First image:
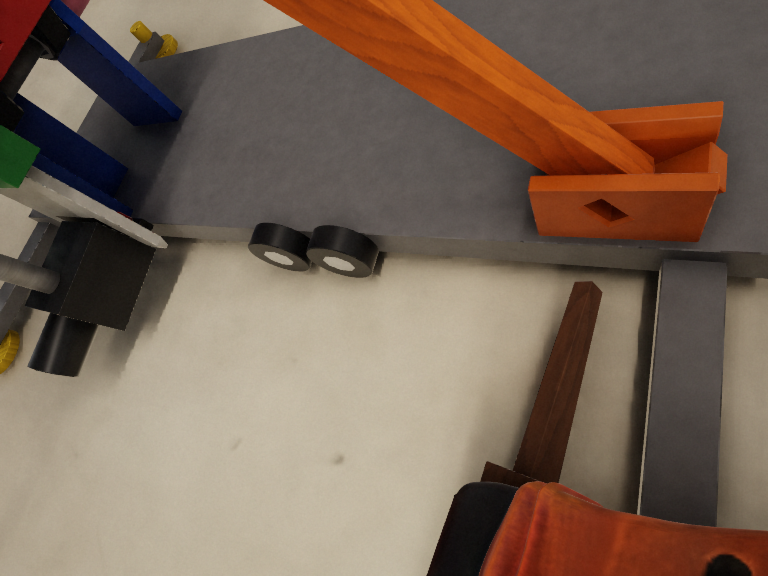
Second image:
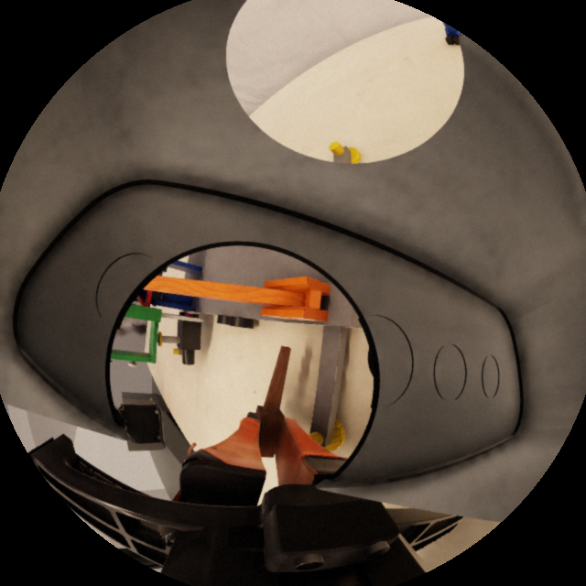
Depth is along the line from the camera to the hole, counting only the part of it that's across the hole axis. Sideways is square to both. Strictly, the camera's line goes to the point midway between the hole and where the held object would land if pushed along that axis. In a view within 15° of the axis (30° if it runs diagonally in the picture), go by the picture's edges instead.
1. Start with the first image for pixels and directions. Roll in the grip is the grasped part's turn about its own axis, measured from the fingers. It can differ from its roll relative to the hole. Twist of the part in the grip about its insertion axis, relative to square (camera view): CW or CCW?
CW

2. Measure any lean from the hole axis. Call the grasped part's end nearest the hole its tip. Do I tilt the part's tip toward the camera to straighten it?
Yes.

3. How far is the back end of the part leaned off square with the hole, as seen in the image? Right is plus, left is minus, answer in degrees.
-7°

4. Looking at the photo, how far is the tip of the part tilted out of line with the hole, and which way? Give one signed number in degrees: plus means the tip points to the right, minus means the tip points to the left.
7°

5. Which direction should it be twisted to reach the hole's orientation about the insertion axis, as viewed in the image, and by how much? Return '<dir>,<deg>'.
counterclockwise,13

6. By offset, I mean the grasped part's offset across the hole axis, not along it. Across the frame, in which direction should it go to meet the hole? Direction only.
right

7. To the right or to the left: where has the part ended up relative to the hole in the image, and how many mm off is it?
To the left, 1 mm

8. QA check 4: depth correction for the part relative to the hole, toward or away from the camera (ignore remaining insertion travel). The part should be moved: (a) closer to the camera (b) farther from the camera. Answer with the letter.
a

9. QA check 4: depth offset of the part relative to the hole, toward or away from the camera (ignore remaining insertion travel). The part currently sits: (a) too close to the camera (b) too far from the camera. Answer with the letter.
b
